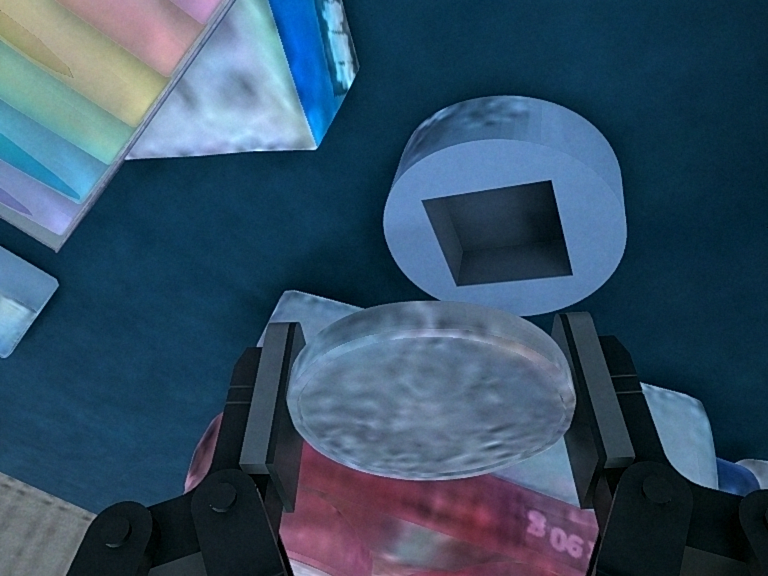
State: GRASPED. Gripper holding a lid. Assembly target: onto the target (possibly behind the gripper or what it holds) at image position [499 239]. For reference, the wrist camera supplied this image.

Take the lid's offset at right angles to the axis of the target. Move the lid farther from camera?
No
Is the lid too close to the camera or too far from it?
Too far
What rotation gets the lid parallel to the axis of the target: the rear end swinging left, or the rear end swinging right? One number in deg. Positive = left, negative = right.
11
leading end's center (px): (430, 389)
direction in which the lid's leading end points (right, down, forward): [0.02, -0.74, 0.67]
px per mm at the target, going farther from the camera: 2.9
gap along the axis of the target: 41 mm
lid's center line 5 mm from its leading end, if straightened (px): (426, 409)
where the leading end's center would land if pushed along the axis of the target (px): (455, 259)
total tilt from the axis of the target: 11°
